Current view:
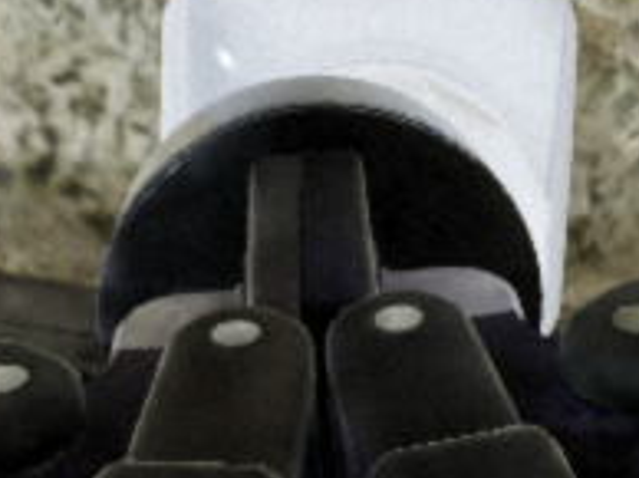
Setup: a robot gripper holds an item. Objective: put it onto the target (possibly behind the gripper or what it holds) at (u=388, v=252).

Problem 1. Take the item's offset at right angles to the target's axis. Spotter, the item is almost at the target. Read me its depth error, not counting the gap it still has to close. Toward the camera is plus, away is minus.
+3.5 mm
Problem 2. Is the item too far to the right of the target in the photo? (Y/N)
N
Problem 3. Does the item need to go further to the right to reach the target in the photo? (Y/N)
Y
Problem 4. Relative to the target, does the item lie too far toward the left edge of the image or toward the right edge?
It lies too far toward the left edge.
